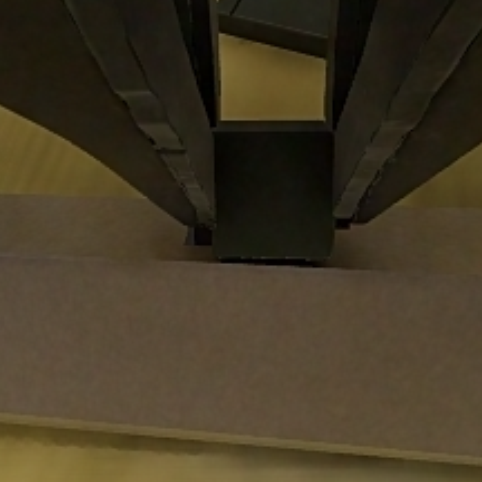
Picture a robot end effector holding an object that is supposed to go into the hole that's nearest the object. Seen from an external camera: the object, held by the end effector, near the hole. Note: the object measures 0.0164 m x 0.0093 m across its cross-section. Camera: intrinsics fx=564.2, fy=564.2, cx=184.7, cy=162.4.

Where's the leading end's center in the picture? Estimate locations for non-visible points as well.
[271, 246]

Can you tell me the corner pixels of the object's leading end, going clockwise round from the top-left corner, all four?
[218, 233], [326, 235], [333, 262], [212, 258]

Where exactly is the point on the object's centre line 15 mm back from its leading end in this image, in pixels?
[272, 143]

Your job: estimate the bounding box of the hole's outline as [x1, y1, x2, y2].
[183, 211, 311, 250]

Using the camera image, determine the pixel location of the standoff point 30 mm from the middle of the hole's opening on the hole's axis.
[249, 31]

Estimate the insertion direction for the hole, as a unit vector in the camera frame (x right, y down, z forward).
[0.03, 0.93, 0.35]

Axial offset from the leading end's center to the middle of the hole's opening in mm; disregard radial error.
0.8 mm

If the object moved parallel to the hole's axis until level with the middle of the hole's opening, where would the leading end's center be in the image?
[271, 251]

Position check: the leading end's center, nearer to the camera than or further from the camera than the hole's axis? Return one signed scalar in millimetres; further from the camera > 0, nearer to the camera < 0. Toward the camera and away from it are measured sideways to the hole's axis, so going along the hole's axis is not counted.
-6.4

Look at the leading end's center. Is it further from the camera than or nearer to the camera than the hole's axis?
nearer

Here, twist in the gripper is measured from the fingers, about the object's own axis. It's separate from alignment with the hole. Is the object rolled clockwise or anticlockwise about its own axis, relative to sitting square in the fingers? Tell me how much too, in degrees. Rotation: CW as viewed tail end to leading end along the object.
0°

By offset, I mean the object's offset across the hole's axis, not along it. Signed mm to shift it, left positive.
3.5 mm

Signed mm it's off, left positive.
-3.5 mm

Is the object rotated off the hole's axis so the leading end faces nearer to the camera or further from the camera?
nearer

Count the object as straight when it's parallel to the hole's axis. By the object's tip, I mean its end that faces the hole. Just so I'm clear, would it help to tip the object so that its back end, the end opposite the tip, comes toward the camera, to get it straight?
Yes

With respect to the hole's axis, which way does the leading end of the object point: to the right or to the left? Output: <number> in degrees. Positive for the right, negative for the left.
1

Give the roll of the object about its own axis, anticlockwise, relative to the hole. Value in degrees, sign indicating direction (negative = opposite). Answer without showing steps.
1

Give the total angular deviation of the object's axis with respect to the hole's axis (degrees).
6°
